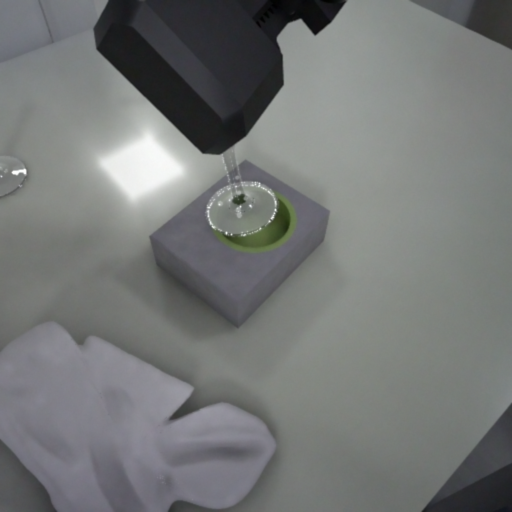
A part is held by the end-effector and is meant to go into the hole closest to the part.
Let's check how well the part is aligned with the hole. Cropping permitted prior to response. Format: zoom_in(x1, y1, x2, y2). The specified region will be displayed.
zoom_in(160, 130, 310, 280)
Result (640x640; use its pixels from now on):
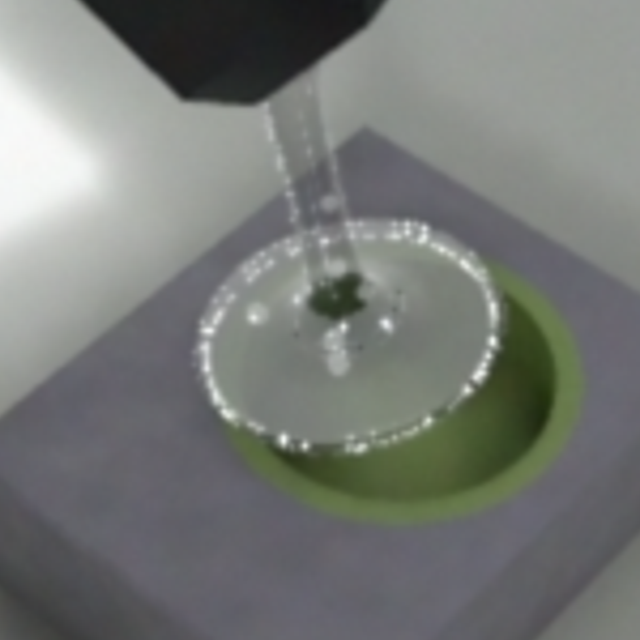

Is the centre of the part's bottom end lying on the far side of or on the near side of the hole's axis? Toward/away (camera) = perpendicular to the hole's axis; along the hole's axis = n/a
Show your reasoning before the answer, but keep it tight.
Leading end at [349, 339], hole at [398, 375]
Gap along the axis ≈ 5.6 mm
Pushed straight in, it lands at [349, 360]
Its miss has a component of 13.7 px to the far side
Scale that way ≈ 4.26 px/mm
Offset = 13.7 / 4.26 = 3.2 mm
=> far side

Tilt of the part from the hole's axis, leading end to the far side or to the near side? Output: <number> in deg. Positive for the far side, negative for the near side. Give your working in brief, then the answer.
Leading end at [349, 339]
50 mm back along its center line: [298, 118]
If it were straight, that would be at [348, 130]
The difference has a component of 14.3 px to the far side
At about 4.39 px/mm, that's 14.3 / 4.39 = 3.3 mm
Its top leans asin(3.3 / 50) = 4° that way, so its leading end points to the near side
=> -4

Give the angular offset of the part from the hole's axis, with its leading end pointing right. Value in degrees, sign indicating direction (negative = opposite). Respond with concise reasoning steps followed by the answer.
Leading end at [349, 339]
50 mm back along its center line: [298, 118]
If it were straight, that would be at [348, 130]
The difference has a component of 50.2 px left
At about 6.32 px/mm, that's 50.2 / 6.32 = 7.9 mm
Its top leans asin(7.9 / 50) = 9° that way, so its leading end points right
=> 9
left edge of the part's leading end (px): [195, 355]
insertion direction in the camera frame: [-0.02, 0.58, 0.81]
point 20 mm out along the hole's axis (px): [400, 299]
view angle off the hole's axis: 40°
